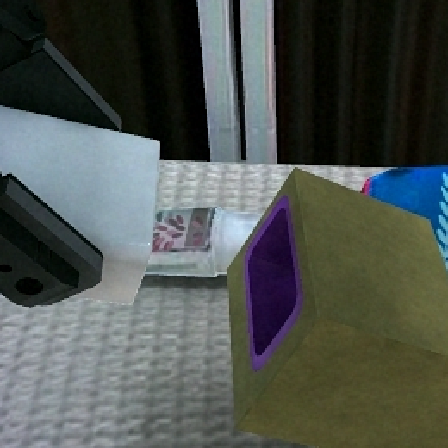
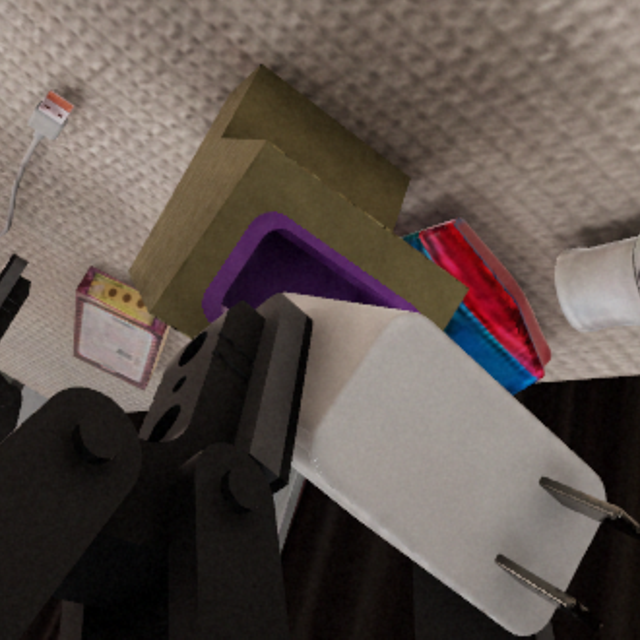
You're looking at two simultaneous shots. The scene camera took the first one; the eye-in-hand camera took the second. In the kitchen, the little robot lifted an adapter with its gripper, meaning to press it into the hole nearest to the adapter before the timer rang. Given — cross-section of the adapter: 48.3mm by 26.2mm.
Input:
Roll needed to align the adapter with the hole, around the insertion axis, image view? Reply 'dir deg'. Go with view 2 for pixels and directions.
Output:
ccw 7

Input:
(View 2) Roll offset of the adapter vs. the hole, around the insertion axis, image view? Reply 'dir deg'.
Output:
cw 7

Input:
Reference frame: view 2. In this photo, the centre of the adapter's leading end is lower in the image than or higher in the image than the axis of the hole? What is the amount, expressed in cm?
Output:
lower, 0.62 cm

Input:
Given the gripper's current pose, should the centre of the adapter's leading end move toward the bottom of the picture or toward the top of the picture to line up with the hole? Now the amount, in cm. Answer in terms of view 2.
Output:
up, 0.62 cm

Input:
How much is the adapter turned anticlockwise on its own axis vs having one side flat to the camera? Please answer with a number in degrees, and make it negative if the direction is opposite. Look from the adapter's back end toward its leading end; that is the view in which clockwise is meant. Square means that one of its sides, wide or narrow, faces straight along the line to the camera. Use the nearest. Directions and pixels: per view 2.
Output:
-13

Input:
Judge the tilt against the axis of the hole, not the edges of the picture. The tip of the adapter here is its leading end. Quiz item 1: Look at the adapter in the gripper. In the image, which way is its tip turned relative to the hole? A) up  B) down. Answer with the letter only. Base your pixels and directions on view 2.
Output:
B

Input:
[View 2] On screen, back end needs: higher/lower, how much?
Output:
Lower, 8°
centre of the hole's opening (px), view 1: (270, 278)
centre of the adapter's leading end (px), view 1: (146, 220)
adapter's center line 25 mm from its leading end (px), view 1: (55, 203)
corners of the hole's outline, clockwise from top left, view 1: (284, 201), (299, 303), (255, 363), (247, 257)
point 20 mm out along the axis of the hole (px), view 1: (215, 261)
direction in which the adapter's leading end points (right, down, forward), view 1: [0.89, 0.21, 0.40]
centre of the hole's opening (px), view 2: (318, 315)
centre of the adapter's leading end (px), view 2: (327, 407)
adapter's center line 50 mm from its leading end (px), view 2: (475, 478)
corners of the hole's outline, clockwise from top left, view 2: (274, 220), (415, 318), (360, 405), (212, 311)
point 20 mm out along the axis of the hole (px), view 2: (345, 334)
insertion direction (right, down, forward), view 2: [-0.30, -0.05, 0.95]
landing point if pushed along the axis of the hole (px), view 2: (264, 343)
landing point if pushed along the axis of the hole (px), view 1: (293, 267)
